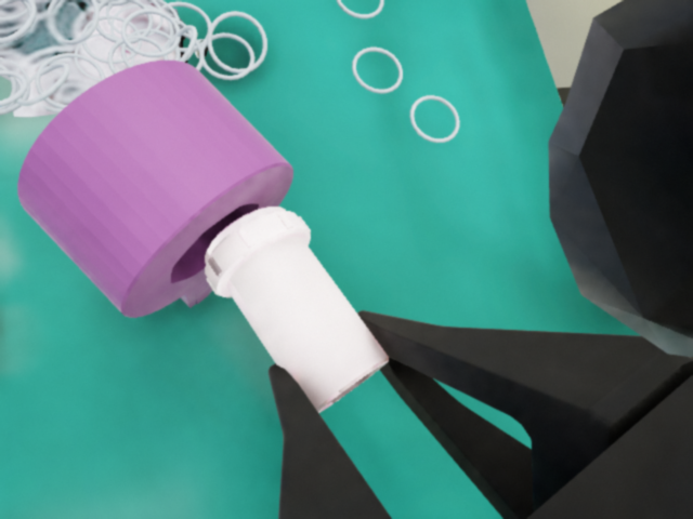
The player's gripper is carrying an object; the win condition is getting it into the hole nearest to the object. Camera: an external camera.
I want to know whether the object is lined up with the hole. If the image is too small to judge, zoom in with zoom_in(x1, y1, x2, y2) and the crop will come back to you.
zoom_in(60, 40, 420, 400)
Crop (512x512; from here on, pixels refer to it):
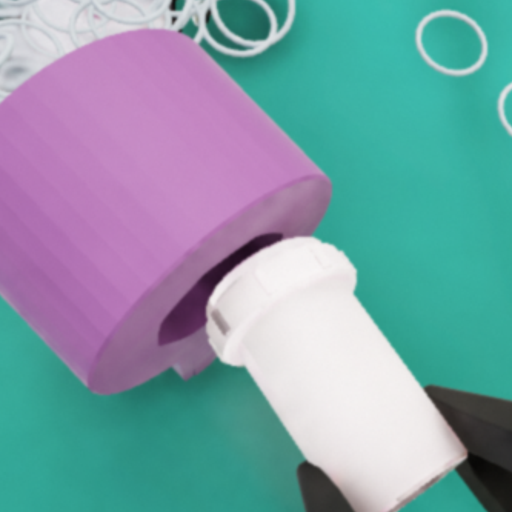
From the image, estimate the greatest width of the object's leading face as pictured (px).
137 px
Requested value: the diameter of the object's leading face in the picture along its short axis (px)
55 px
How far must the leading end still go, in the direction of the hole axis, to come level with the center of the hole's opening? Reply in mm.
4 mm
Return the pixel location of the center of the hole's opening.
[222, 288]
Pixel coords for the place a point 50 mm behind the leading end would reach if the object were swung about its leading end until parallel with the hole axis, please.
[442, 464]
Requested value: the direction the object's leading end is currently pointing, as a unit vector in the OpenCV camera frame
[-0.58, -0.77, 0.26]
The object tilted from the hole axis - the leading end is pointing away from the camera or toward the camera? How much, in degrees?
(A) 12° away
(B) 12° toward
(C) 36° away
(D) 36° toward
A
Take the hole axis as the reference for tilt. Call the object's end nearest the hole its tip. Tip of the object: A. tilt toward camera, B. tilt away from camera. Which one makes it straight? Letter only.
A
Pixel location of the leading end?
[265, 279]
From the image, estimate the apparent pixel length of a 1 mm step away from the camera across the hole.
1.3
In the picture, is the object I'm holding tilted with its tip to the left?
No
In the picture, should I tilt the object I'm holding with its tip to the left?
Yes
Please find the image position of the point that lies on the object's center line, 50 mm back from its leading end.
[413, 493]
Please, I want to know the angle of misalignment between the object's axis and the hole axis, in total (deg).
14°
